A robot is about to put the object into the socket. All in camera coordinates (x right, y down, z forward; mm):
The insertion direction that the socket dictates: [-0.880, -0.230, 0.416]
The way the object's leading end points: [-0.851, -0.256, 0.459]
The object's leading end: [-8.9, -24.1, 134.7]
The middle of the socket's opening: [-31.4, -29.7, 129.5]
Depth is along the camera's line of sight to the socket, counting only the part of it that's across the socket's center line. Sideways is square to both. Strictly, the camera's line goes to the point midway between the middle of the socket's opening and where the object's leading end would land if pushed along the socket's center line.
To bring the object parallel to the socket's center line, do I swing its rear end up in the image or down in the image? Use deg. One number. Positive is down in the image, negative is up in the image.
-1
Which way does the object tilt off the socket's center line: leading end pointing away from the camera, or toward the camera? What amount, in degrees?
away, 3°
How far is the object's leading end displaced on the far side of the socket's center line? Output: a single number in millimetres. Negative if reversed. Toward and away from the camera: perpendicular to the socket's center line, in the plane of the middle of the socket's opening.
14.2
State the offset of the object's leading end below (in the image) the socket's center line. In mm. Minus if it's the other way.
2.4
